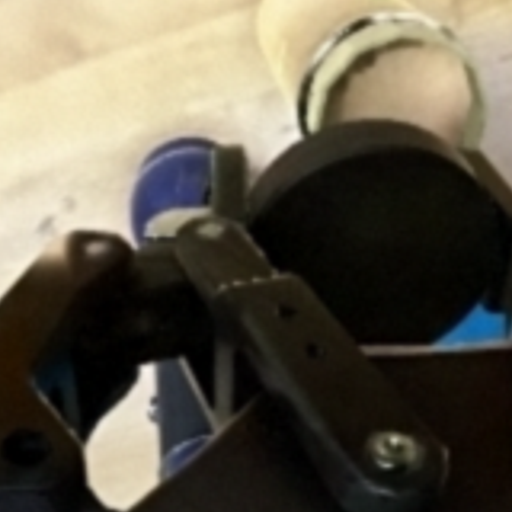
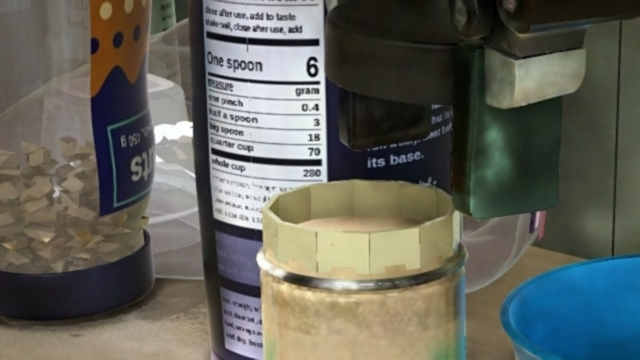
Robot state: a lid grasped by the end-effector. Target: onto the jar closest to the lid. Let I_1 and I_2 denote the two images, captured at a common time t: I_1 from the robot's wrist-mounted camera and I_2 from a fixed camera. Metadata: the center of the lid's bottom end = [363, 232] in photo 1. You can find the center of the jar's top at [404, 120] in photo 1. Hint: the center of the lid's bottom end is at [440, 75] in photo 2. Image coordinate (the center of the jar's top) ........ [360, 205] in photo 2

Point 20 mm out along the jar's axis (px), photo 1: [431, 155]
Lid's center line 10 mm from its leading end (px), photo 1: [372, 259]
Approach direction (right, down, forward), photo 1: [-0.10, -0.39, 0.92]
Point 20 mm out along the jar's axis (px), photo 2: [359, 118]
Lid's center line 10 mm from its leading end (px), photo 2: [442, 30]
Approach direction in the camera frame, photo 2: [0.02, 0.96, 0.26]
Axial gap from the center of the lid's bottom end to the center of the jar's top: 31 mm
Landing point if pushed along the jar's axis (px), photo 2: [441, 216]
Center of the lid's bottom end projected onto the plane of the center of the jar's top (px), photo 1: [332, 165]
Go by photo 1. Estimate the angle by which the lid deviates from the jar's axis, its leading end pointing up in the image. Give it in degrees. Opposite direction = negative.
1
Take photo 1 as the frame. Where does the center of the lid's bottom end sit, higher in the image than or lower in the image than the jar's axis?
Lower
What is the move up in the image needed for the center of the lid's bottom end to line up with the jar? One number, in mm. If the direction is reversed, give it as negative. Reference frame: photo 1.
11
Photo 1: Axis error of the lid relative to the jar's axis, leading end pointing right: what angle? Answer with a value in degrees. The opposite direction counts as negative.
4
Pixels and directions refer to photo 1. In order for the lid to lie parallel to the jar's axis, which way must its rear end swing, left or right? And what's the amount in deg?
Right, 4 degrees
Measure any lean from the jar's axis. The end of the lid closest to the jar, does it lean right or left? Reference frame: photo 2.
It leans left.
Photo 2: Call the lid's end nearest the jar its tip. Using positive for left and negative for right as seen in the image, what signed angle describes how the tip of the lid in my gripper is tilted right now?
3°
